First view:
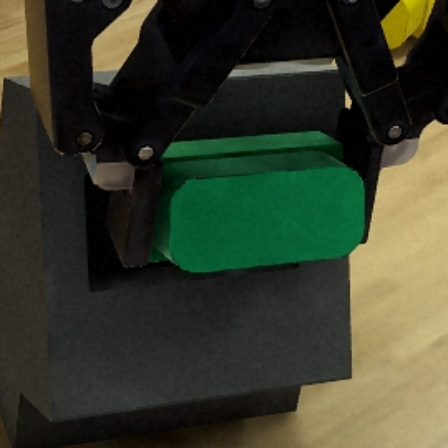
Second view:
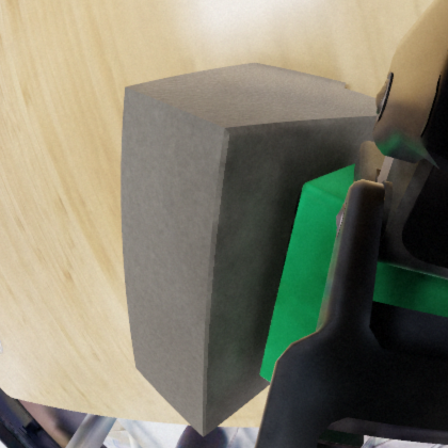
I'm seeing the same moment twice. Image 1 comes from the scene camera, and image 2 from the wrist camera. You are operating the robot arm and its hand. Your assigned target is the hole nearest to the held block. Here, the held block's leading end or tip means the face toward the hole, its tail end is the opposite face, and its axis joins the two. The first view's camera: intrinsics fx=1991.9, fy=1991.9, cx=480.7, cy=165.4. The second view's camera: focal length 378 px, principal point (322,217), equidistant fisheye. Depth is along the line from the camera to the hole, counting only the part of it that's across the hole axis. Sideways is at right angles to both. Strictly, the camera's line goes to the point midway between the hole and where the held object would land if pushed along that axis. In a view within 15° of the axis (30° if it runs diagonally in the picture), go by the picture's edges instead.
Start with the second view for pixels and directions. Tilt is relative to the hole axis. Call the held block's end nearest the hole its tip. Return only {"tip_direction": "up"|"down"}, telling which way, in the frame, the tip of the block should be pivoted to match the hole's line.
{"tip_direction": "up"}

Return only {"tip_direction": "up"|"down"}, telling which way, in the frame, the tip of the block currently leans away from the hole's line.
{"tip_direction": "down"}

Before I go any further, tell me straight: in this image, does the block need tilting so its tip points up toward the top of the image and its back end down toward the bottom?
Yes

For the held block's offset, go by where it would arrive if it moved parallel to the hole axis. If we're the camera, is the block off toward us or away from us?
toward us

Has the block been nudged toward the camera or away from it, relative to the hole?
Toward it

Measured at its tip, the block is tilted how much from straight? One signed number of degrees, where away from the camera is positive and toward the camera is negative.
-4.1°

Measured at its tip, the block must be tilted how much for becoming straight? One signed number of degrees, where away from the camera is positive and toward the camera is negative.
+4.1°
